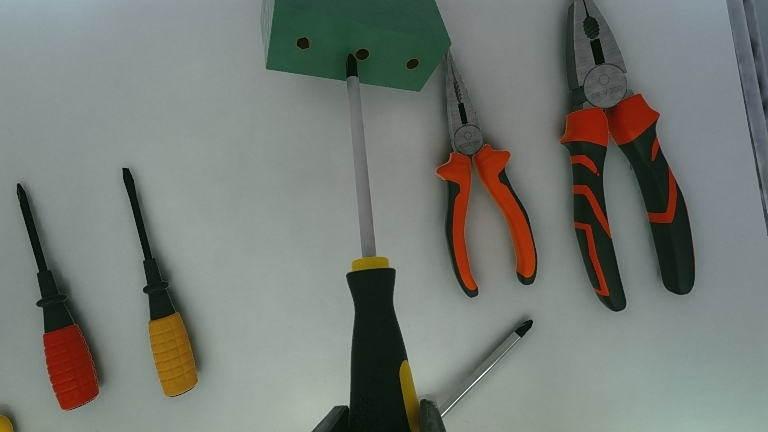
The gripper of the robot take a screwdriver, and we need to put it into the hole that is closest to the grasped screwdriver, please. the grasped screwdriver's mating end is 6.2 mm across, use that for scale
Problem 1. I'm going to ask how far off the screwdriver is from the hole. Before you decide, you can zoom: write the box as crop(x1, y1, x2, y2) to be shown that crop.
crop(310, 30, 410, 130)
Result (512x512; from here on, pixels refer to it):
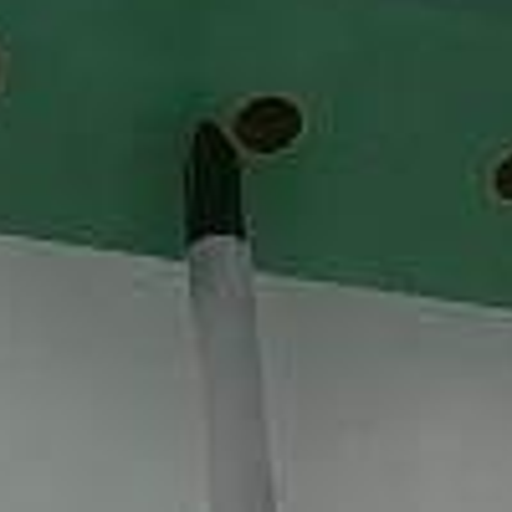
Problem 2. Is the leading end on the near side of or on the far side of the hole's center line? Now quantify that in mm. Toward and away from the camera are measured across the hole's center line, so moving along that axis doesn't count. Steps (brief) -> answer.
Leading end at [205, 126], hole at [267, 125]
Gap along the axis ≈ 0.6 mm
Pushed straight in, it lands at [204, 121]
Its miss has a component of 20.4 px to the near side
Scale that way ≈ 8.19 px/mm
Offset = 20.4 / 8.19 = 2.5 mm
Answer: 2.5 mm to the near side
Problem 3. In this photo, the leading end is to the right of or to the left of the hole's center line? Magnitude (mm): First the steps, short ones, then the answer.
Leading end at [205, 126], hole at [267, 125]
Gap along the axis ≈ 0.6 mm
Pushed straight in, it lands at [204, 121]
Its miss has a component of 60.3 px left
Scale that way ≈ 10.17 px/mm
Offset = 60.3 / 10.17 = 5.9 mm
Answer: 5.9 mm left
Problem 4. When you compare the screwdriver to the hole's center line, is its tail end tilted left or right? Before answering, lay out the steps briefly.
Leading end at [205, 126]
30 mm back along its center line: [231, 400]
If it were straight, that would be at [264, 369]
The difference has a component of 39.8 px left
At about 10.8 px/mm, that's 39.8 / 10.8 = 3.7 mm
Its tail end leans asin(3.7 / 30) = 7° that way, so its leading end points right
Answer: Left
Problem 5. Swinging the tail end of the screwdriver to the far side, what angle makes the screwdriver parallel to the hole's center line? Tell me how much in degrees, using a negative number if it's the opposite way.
-7
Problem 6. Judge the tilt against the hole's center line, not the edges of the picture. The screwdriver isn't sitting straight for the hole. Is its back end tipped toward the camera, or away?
Away
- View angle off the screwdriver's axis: 51°
